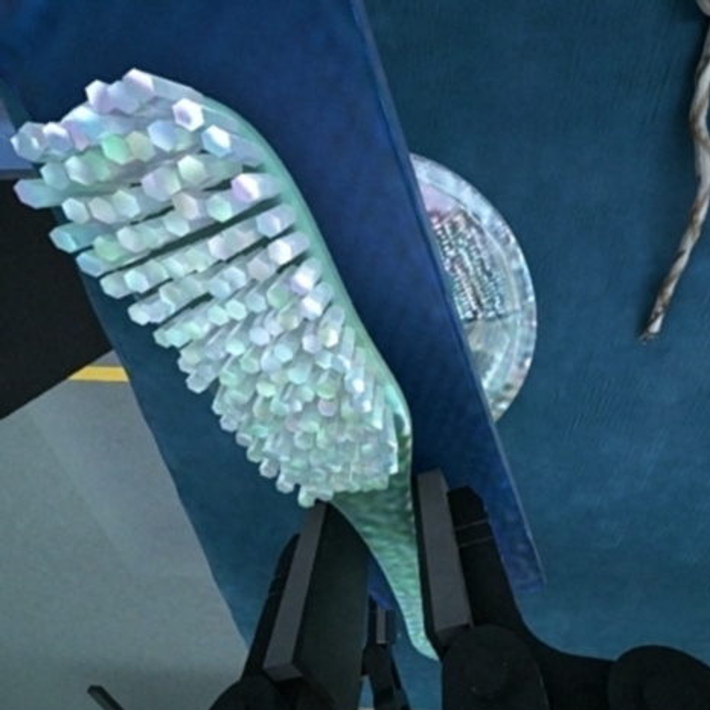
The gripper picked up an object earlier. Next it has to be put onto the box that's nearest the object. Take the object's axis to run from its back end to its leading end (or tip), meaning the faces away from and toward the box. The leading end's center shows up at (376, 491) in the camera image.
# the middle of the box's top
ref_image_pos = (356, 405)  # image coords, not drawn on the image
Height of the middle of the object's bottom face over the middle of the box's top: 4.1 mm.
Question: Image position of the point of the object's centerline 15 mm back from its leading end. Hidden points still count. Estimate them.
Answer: (372, 547)
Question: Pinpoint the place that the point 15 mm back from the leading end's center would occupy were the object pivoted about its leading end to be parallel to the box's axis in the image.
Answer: (370, 546)
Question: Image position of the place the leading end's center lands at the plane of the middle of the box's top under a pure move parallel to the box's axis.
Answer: (378, 478)
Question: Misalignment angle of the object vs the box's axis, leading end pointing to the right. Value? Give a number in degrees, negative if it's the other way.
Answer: -2
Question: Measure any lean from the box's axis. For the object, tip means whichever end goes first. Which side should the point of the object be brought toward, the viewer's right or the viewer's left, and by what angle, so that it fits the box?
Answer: The viewer's right, 2°
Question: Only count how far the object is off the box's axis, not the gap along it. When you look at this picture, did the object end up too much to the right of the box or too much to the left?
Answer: right
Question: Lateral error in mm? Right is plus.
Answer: 7.8 mm
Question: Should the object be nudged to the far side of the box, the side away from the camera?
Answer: No
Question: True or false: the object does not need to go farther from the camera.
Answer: True
